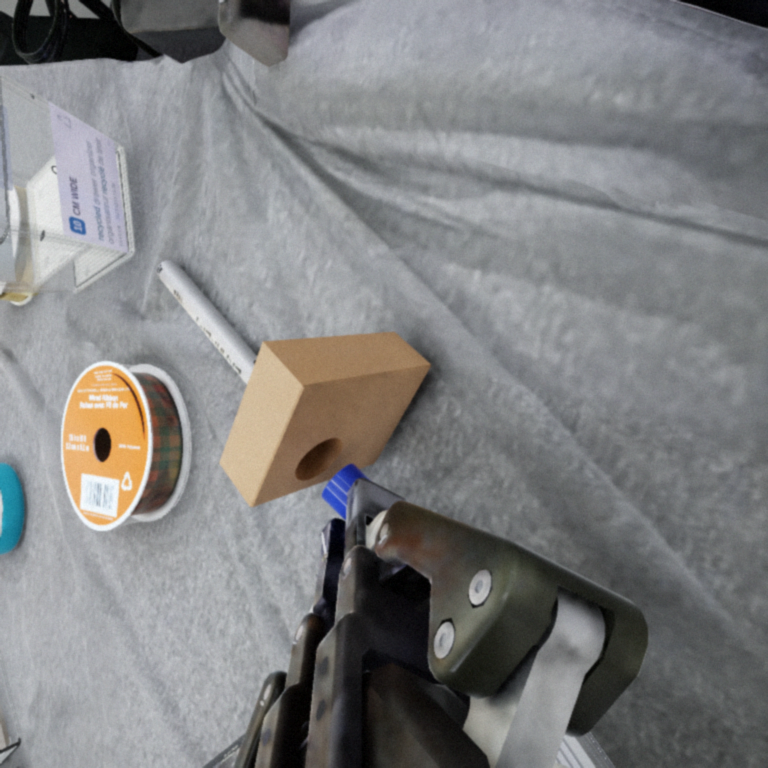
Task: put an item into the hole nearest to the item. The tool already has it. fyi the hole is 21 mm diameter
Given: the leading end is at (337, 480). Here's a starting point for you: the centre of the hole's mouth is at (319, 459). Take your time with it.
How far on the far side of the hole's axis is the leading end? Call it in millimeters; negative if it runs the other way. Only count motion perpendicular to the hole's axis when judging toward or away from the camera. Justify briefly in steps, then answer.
Leading end at (337, 480), hole at (319, 459)
Gap along the axis ≈ 7.8 mm
Pushed straight in, it lands at (325, 465)
Its miss has a component of 8.5 px away from the camera
Scale that way ≈ 1.15 px/mm
Offset = 8.5 / 1.15 = 7.4 mm
Answer: 7.4
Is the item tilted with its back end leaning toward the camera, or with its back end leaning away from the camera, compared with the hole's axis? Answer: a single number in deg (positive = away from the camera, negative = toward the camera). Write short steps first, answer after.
Leading end at (337, 480)
10 mm back along its center line: (356, 498)
If it were straight, that would be at (354, 500)
The difference has a component of 1.3 px away from the camera
At about 0.95 px/mm, that's 1.3 / 0.95 = 1.4 mm
Its back end leans asin(1.4 / 10) = 8° that way, so its leading end points toward the camera
Answer: 8
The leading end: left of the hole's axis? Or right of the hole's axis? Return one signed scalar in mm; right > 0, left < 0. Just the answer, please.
0.2
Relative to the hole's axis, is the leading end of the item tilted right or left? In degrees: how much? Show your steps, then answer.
Leading end at (337, 480)
10 mm back along its center line: (356, 498)
If it were straight, that would be at (354, 500)
The difference has a component of 2.9 px right
At about 2.8 px/mm, that's 2.9 / 2.8 = 1.0 mm
Its back end leans asin(1.0 / 10) = 6° that way, so its leading end points left
Answer: Left, 6°
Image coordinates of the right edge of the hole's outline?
(341, 440)
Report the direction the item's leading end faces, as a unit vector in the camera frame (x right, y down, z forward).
[-0.73, -0.61, 0.30]
